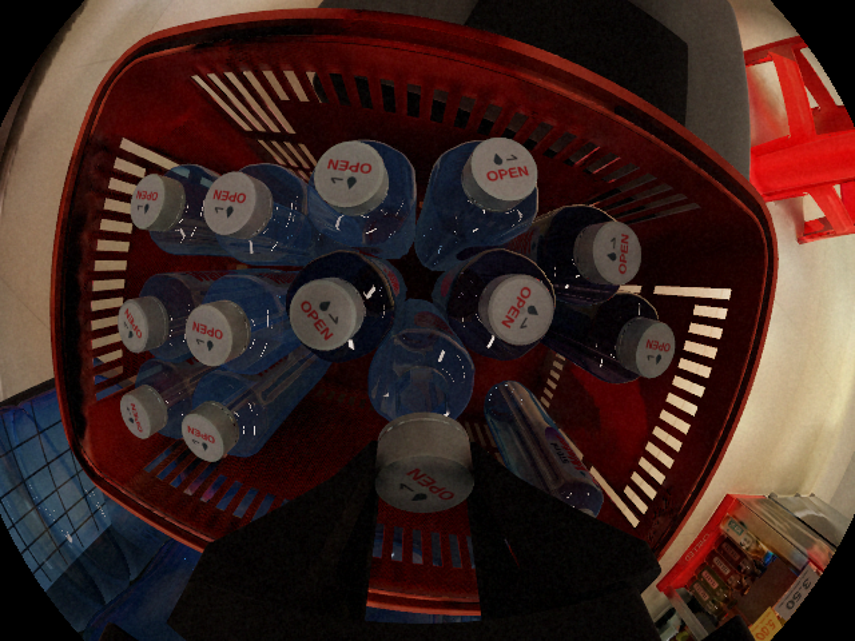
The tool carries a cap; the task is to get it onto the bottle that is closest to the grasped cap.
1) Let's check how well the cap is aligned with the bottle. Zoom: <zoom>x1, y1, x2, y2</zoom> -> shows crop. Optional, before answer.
<zoom>350, 340, 540, 530</zoom>
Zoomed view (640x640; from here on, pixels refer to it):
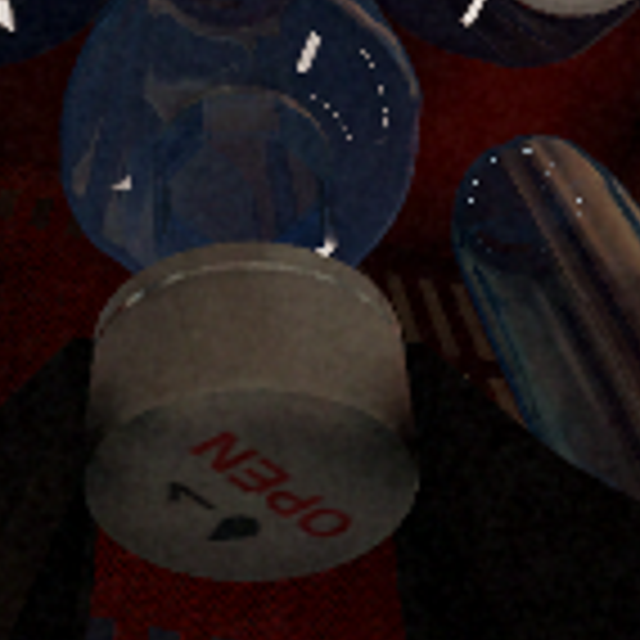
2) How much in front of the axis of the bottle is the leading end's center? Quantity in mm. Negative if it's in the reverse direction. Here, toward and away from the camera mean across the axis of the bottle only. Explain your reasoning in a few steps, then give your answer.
Leading end at (247,353), bottle at (244,215)
Gap along the axis ≈ 37.4 mm
Pushed straight on, it lands at (240,213)
Its miss has a component of 2.3 px toward the viewer
Scale that way ≈ 6.67 px/mm
Offset = 2.3 / 6.67 = 0.3 mm
Answer: 0.3
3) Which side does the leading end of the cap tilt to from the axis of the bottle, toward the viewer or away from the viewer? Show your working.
Leading end at (247,353)
10 mm back along its center line: (249,425)
If it were straight, that would be at (250,405)
The difference has a component of 21.6 px away from the viewer
At about 8.29 px/mm, that's 21.6 / 8.29 = 2.6 mm
Its tail end leans asin(2.6 / 10) = 15° that way, so its leading end points toward the viewer
Answer: toward
